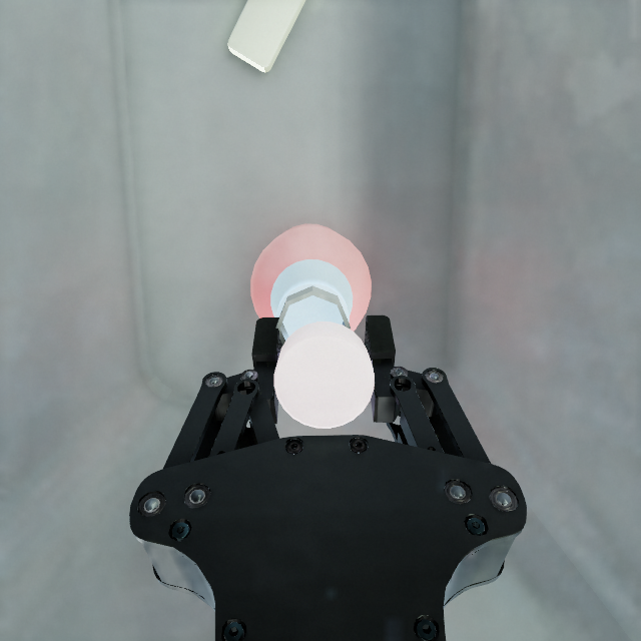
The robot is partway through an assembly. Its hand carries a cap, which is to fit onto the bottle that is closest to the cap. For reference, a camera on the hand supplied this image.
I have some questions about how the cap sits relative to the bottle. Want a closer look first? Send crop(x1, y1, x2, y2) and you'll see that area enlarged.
crop(220, 270, 430, 480)
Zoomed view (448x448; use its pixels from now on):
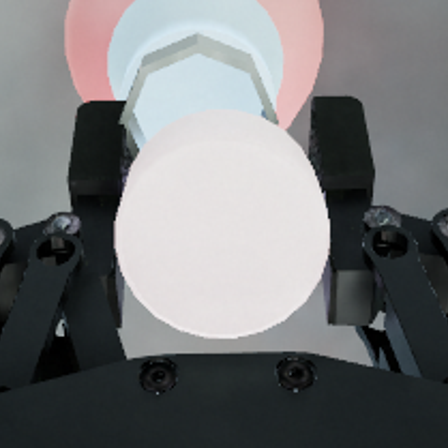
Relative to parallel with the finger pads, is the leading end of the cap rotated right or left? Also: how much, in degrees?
0 degrees
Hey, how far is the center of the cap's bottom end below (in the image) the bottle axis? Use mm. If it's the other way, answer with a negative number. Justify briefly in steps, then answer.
Leading end at [221, 205], bottle at [198, 124]
Gap along the axis ≈ 4.1 mm
Pushed straight on, it lands at [220, 197]
Its miss has a component of 73.8 px down in the image
Scale that way ≈ 6.26 px/mm
Offset = 73.8 / 6.26 = 11.8 mm
Answer: 11.8
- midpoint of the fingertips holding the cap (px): [220, 152]
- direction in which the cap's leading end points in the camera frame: [0.00, -0.20, 0.98]
